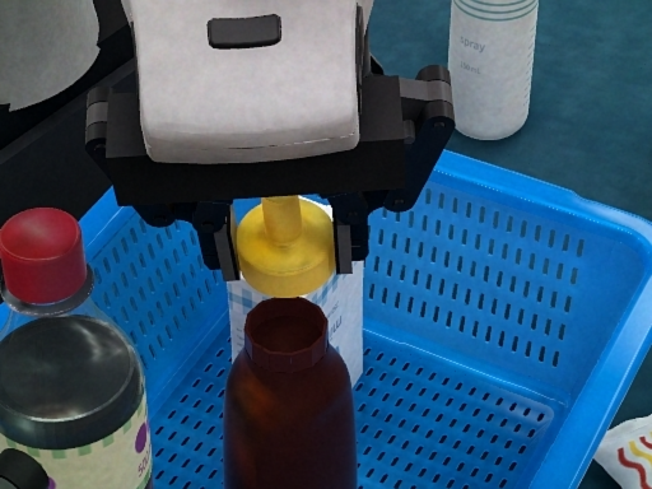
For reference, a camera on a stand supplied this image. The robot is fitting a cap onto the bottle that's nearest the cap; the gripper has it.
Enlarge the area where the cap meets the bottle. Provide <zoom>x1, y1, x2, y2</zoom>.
<zoom>130, 140, 420, 430</zoom>
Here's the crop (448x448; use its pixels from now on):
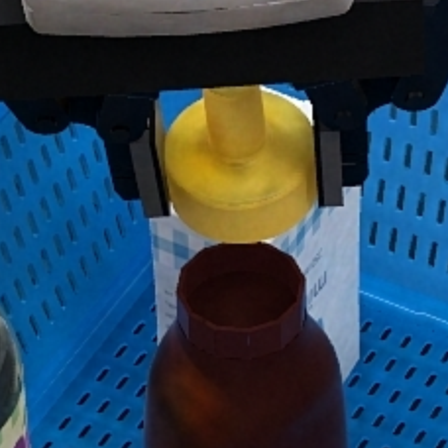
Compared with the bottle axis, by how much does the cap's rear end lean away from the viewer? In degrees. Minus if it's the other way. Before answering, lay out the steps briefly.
If it were straight, the cap would be seen about 47° from end-on
It's seen about 39° from end-on
Its rear end leans 47 - 39 = 8° toward the viewer, so its leading end points away from the viewer
=> -8
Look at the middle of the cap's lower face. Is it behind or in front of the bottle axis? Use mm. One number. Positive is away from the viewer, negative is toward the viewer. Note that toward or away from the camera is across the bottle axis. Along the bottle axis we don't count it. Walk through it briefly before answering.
Leading end at [244, 184], bottle at [240, 285]
Gap along the axis ≈ 20.1 mm
Pushed straight on, it lands at [245, 237]
Its miss has a component of 47.3 px away from the viewer
Scale that way ≈ 2.64 px/mm
Offset = 47.3 / 2.64 = 17.9 mm
=> 17.9
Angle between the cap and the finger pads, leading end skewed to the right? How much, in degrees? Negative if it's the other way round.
1
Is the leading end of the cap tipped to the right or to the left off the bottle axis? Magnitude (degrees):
4 degrees right
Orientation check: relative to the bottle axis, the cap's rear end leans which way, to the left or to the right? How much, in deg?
4 degrees left
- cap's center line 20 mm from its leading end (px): [237, 136]
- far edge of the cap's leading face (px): [242, 125]
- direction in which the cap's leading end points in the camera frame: [0.07, 0.63, 0.78]
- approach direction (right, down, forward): [0.01, 0.73, 0.68]
